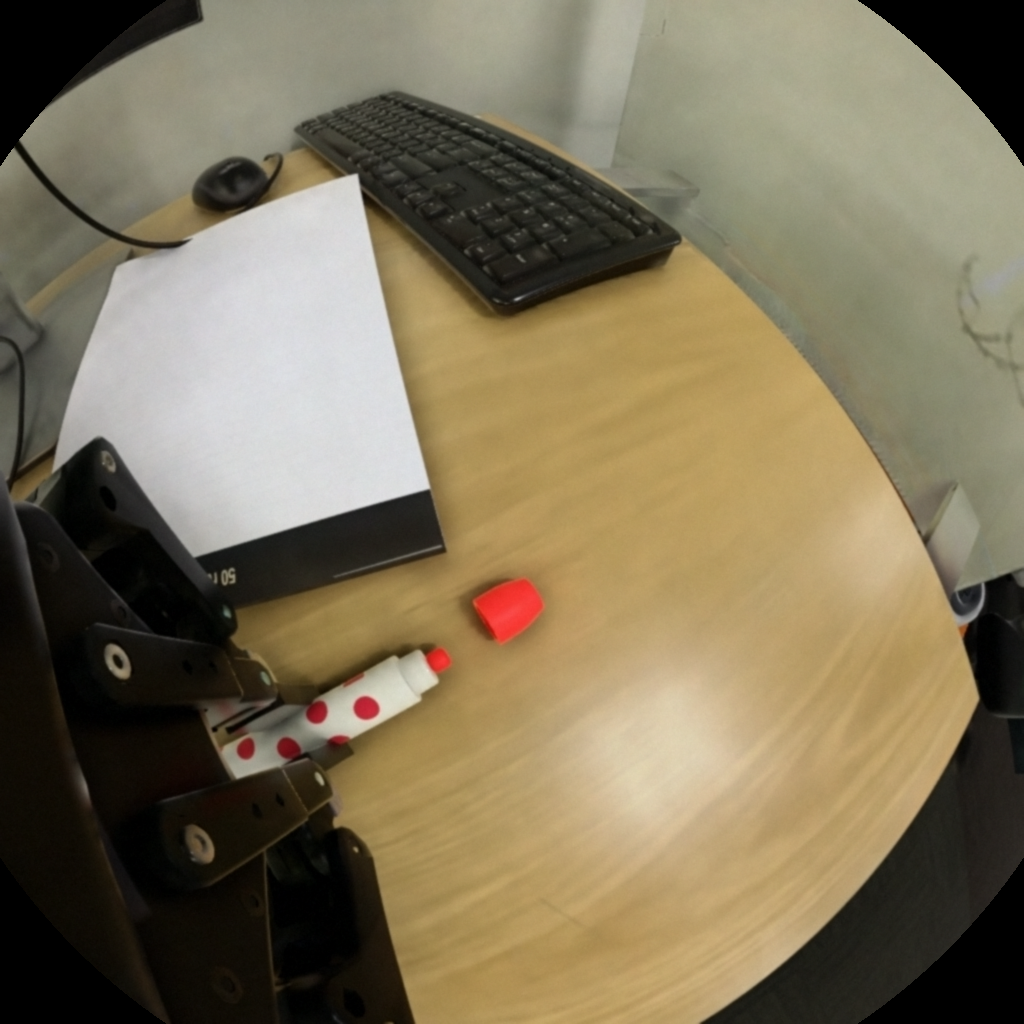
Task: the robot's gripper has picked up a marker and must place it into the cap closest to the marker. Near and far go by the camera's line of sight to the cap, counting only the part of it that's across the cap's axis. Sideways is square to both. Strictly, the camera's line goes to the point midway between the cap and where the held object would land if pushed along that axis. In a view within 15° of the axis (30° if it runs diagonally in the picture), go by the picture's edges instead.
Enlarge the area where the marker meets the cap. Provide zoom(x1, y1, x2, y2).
zoom(310, 530, 550, 770)
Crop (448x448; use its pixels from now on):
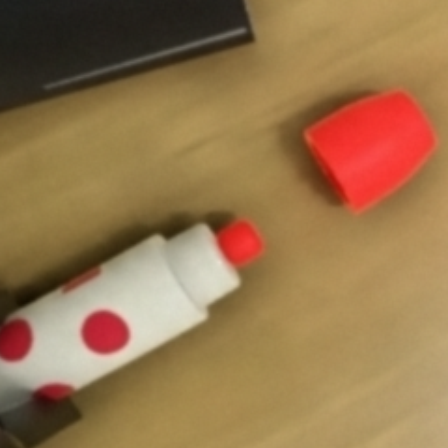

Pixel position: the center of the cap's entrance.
(329, 172)

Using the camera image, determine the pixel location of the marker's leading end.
(257, 232)

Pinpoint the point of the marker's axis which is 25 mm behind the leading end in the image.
(134, 302)

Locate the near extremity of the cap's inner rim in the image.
(332, 170)

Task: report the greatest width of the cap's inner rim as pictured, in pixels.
74

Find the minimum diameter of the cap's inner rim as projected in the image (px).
6

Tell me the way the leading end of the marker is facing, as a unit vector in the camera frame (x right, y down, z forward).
[0.84, -0.48, 0.27]

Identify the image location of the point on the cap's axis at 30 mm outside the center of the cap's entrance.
(184, 258)

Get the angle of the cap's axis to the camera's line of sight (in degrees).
85

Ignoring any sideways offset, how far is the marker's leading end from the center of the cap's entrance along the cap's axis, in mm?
16 mm

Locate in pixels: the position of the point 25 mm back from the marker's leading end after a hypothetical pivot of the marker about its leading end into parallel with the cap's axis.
(134, 303)

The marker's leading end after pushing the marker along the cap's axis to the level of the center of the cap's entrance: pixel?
(337, 184)

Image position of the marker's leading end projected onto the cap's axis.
(250, 220)

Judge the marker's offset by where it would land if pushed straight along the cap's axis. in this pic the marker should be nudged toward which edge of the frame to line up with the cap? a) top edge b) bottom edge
a

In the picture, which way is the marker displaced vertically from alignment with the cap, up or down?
Down

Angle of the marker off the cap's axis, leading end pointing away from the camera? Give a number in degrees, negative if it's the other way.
0

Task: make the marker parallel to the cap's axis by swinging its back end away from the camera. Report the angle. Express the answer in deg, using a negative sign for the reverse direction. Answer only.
0

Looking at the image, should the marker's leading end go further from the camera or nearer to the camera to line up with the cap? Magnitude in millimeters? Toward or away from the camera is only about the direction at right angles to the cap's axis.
Can't tell exactly from this view: probably between 4 mm nearer and 13 mm further. A closer look or another angle would help.
